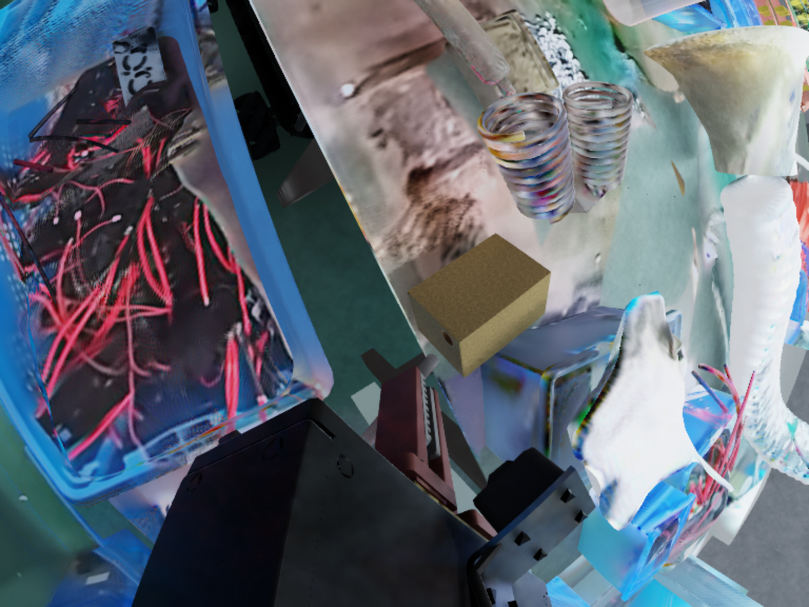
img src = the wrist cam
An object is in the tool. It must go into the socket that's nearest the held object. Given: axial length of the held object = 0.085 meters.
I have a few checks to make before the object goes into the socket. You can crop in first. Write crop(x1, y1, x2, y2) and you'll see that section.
crop(380, 310, 490, 420)
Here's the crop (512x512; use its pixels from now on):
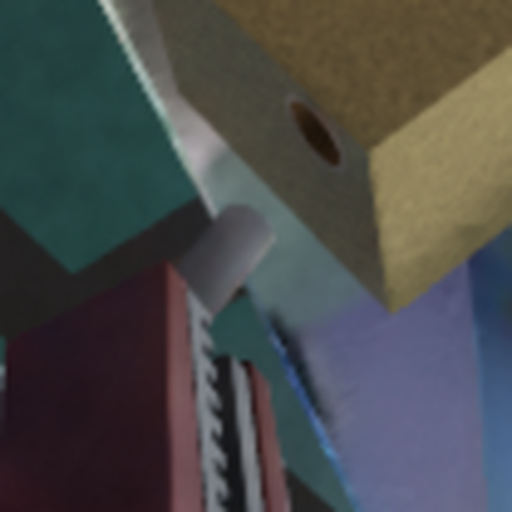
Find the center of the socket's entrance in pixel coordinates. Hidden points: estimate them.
[315, 134]
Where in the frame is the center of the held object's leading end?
[256, 214]
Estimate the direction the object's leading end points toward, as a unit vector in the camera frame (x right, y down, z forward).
[0.61, -0.69, 0.38]
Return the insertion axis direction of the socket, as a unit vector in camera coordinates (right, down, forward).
[0.81, -0.54, 0.23]
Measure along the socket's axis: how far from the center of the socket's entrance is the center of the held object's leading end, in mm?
9.3 mm
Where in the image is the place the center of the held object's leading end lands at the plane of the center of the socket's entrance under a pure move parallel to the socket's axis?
[326, 164]
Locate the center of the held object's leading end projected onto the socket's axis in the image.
[244, 185]
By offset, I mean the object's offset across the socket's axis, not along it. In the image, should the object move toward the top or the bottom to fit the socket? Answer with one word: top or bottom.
top
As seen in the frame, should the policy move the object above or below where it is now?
Above
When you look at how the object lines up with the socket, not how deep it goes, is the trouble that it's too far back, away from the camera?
Yes
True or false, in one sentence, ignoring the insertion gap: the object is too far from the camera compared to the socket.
True, it is too far from the camera.
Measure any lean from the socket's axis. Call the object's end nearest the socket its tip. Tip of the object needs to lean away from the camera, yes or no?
No
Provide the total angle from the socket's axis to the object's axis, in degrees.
16 deg
